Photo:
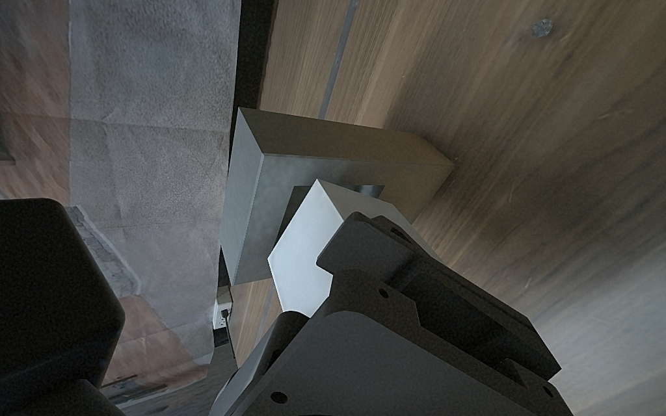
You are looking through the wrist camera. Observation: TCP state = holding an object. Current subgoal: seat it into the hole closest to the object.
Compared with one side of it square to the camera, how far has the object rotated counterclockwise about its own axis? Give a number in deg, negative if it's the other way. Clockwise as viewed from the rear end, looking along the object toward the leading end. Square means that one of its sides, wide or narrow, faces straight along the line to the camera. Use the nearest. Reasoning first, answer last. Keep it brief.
Across its leading end, its midline runs from x=309, y=262 to x=359, y=192
Square to the camera, that would run from x=290, y=254 to x=374, y=206
So it's rolled about 36° counterclockwise
Final answer: 36
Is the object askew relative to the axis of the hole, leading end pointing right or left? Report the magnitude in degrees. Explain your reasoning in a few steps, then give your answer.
Leading end at x=332, y=230
10 mm back along its center line: x=338, y=240
If it were straight, that would be at x=339, y=241
The difference has a component of 0.3 px left
At about 1.56 px/mm, that's 0.3 / 1.56 = 0.2 mm
Its rear end leans asin(0.2 / 10) = 1° that way, so its leading end points right
Final answer: right, 1 degree
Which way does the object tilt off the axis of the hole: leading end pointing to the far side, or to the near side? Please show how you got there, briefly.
If it were straight, the object would be seen about 58° from end-on
It's seen about 51° from end-on
Its rear end leans 58 - 51 = 7° to the near side, so its leading end points to the far side
Final answer: far side
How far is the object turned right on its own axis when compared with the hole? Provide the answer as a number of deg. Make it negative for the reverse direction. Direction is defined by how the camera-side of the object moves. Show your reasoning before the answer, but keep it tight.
Across its leading end, its midline runs from x=309, y=262 to x=359, y=192
Matched to the hole, that would run from x=318, y=262 to x=349, y=190
So it's rolled about 14° right
Final answer: 14
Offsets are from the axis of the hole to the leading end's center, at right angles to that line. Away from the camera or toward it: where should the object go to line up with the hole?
Away from it
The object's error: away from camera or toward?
Toward the camera.
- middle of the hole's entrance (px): x=326, y=223
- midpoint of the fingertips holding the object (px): x=356, y=262
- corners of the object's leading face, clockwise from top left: x=316, y=178, x=392, y=203, x=343, y=266, x=267, y=258
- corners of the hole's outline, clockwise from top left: x=294, y=185, x=385, y=185, x=348, y=248, x=268, y=262
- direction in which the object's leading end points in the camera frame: [-0.38, -0.62, 0.69]
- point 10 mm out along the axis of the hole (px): x=333, y=234
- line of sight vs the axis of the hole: 56 degrees
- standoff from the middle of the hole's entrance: 10.6 mm
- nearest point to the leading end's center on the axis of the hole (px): x=333, y=234
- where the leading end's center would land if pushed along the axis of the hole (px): x=325, y=218
